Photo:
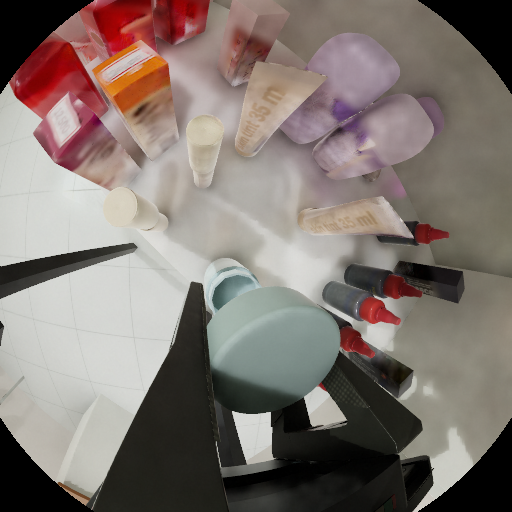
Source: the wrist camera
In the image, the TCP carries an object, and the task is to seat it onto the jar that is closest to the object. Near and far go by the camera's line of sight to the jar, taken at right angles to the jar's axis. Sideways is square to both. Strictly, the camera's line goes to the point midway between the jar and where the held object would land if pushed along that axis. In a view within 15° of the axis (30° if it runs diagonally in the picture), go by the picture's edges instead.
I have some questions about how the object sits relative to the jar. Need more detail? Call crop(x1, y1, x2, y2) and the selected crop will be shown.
crop(120, 200, 370, 450)
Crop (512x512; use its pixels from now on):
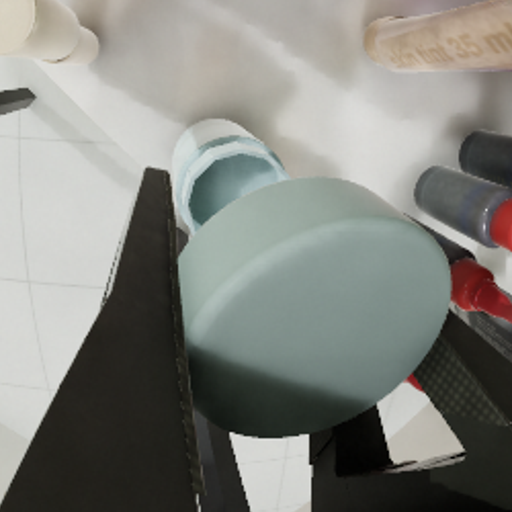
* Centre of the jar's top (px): (240, 204)
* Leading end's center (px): (292, 289)
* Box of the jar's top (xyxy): [184, 149, 294, 256]
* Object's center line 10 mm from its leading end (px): (317, 327)
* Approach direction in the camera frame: [-0.26, -0.10, 0.96]
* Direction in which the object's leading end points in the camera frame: [-0.34, -0.24, 0.91]
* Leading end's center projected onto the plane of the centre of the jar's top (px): (229, 185)
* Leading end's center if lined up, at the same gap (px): (310, 319)
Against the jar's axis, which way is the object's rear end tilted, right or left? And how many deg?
1° right
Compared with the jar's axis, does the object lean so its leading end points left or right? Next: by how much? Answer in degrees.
1° left
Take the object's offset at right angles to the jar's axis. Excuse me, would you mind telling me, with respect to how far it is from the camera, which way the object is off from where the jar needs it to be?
Too near the camera
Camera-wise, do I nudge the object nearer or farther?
farther
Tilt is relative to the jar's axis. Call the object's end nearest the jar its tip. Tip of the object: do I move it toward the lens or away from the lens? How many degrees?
Away from the lens, 9°
